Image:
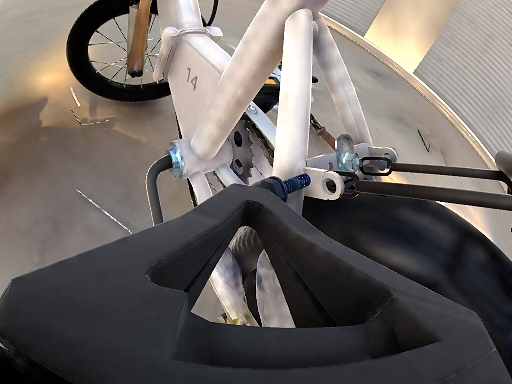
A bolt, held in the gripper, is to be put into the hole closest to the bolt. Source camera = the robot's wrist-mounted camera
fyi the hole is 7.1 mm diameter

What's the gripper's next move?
Move the bolt 6.6 mm toward the bottom of the picture and 6.2 mm toward the viewer. Then push it straight in.
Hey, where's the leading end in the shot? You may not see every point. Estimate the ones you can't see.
(305, 179)
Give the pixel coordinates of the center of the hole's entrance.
(329, 186)
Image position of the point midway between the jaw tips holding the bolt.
(249, 191)
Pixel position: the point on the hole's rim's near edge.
(335, 184)
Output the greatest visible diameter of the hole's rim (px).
17 px
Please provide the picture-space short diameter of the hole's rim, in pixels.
13 px
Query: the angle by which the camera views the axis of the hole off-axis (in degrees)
37.8 deg
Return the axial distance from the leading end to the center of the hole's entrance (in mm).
5.3 mm
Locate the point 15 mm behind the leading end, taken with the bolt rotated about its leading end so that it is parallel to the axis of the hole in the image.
(280, 189)
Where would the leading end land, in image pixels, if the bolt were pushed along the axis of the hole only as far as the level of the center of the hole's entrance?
(313, 176)
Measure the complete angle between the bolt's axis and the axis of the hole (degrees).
1.1 deg
